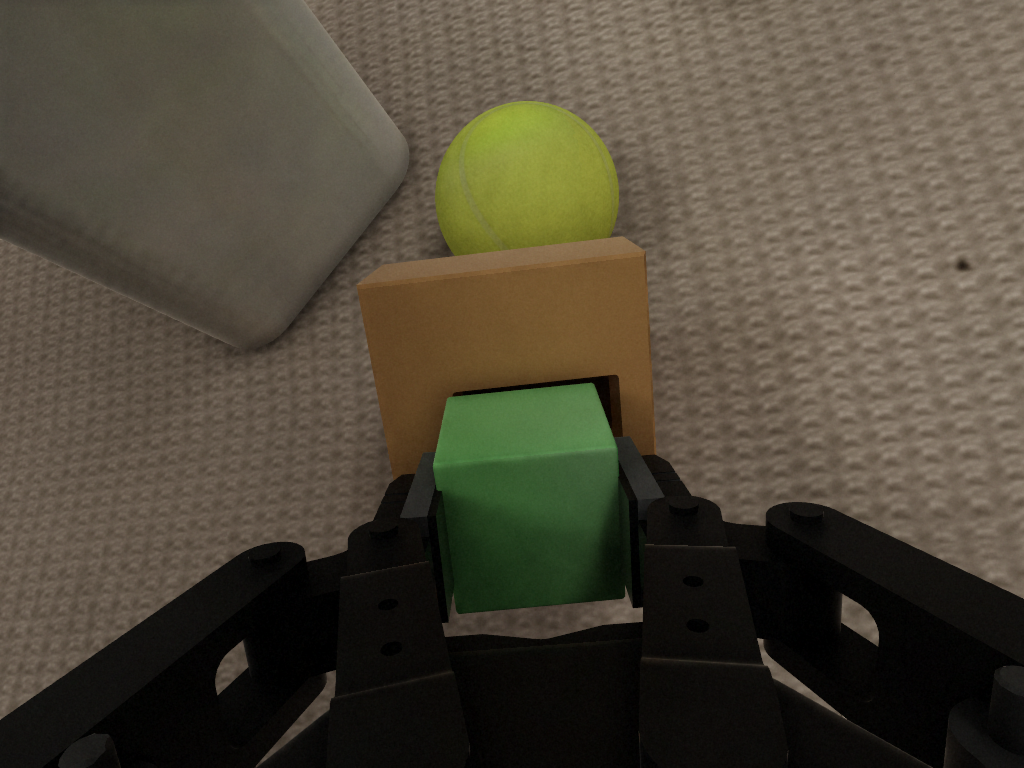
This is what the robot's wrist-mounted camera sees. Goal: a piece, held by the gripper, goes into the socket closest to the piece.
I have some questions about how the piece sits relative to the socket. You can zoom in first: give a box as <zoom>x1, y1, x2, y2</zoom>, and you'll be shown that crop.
<zoom>320, 250, 730, 660</zoom>
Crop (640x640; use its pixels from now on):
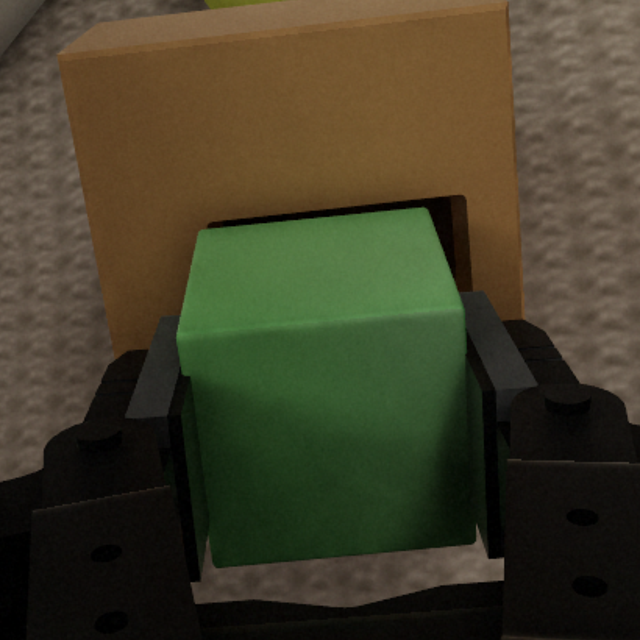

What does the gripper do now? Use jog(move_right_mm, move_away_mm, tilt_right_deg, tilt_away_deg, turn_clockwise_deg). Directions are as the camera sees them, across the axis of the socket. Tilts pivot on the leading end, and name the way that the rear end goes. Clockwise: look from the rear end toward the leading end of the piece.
jog(4.0, 2.2, -1, -2, -1)

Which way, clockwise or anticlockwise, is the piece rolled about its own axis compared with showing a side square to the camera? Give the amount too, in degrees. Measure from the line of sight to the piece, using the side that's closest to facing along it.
1 degree anticlockwise

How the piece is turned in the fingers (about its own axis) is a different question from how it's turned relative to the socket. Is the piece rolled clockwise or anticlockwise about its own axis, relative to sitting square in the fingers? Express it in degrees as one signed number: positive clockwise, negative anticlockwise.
-1
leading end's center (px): (323, 320)
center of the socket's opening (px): (348, 327)
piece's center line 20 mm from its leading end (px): (328, 382)
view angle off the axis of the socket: 25 degrees
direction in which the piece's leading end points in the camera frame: [-0.01, -0.35, 0.94]
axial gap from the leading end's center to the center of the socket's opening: 0.0014 m
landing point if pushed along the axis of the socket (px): (323, 316)
